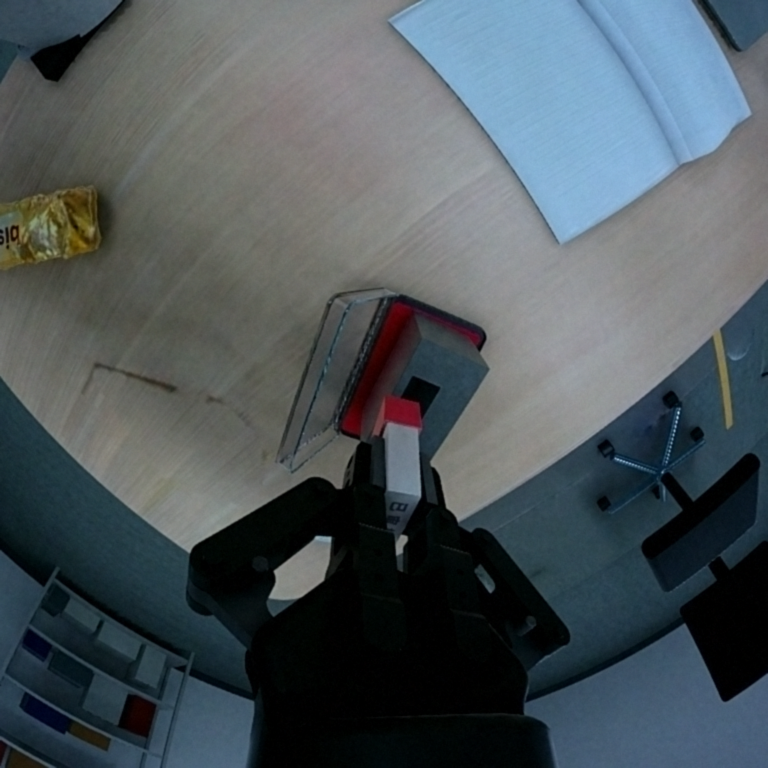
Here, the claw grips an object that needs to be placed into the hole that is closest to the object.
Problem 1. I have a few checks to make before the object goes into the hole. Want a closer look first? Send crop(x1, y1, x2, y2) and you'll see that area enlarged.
crop(270, 290, 510, 530)
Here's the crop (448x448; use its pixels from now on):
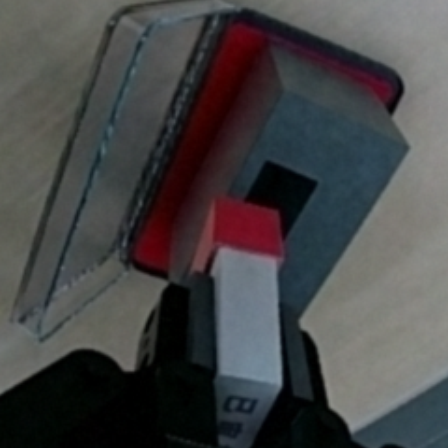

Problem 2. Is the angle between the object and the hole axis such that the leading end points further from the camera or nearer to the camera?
nearer
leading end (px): (228, 254)

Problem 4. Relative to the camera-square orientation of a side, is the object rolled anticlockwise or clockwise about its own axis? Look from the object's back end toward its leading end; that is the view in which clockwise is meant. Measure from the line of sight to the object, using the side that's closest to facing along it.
clockwise

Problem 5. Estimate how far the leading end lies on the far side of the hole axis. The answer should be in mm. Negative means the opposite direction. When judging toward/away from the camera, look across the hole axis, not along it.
-9.2
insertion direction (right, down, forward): [-0.02, -0.45, 0.89]
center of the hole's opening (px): (266, 217)
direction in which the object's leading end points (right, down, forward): [0.02, -0.50, 0.86]
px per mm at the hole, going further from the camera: 2.6
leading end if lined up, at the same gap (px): (275, 275)

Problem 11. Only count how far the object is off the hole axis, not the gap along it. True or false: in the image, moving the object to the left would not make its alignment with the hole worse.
False

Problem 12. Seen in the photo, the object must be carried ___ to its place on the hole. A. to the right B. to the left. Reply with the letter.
A
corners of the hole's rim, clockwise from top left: (266, 159), (319, 182), (266, 269), (215, 250)
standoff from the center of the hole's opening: 33.9 mm

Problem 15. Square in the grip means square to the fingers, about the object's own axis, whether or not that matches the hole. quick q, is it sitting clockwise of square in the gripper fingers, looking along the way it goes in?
no
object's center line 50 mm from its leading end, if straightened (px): (236, 373)
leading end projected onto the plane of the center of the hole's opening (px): (224, 197)

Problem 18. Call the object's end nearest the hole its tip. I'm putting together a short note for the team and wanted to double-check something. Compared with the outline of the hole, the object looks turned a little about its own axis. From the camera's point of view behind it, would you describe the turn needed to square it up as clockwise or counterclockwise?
Clockwise

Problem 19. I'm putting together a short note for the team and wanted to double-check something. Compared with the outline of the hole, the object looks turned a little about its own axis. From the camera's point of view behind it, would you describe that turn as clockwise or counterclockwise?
Counterclockwise
